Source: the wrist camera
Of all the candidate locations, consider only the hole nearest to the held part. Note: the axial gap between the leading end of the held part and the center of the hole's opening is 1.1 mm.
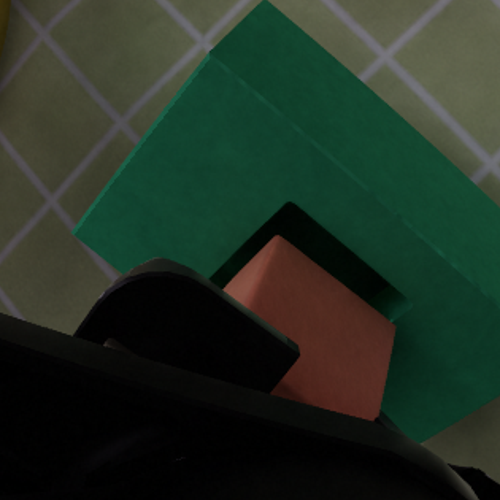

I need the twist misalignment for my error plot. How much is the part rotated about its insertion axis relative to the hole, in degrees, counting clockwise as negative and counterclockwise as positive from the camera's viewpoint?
1.8°
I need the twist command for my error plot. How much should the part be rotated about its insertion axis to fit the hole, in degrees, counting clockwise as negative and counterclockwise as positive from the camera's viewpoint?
-1.8°
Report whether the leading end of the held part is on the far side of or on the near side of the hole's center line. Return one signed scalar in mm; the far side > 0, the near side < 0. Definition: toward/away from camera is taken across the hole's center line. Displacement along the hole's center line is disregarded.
6.8
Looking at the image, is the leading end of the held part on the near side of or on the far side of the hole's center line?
far side
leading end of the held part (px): (291, 324)
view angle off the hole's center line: 39.7°
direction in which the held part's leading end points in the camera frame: [0.25, -0.53, 0.81]
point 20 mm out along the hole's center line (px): (278, 357)
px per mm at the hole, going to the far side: 3.4
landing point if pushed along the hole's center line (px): (292, 321)
